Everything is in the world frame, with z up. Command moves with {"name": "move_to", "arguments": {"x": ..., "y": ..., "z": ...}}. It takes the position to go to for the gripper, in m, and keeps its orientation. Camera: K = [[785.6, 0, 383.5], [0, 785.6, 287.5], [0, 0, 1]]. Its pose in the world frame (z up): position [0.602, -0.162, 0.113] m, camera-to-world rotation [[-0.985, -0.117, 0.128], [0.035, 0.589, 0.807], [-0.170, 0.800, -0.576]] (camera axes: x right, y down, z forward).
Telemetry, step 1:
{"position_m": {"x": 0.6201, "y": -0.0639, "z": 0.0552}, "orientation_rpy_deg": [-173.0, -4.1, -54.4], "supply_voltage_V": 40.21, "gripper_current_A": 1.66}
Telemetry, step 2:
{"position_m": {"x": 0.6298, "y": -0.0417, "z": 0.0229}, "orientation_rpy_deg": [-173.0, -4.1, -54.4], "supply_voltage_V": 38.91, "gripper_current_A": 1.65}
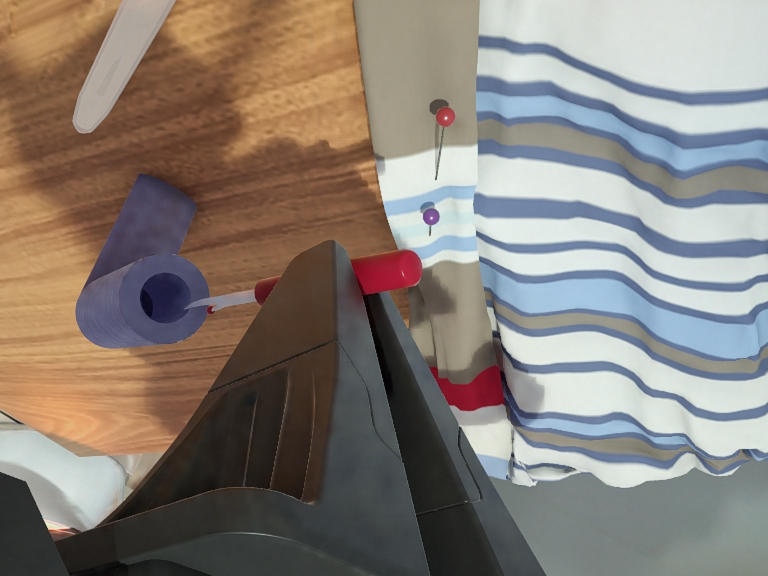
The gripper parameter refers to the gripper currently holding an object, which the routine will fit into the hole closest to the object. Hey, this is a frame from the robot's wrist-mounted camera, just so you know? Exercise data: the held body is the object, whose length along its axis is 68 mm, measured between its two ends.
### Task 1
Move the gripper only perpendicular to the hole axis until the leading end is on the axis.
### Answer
{"name": "move_to", "arguments": {"x": 0.6331, "y": -0.0446, "z": 0.0227}}

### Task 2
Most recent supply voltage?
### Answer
38.91 V
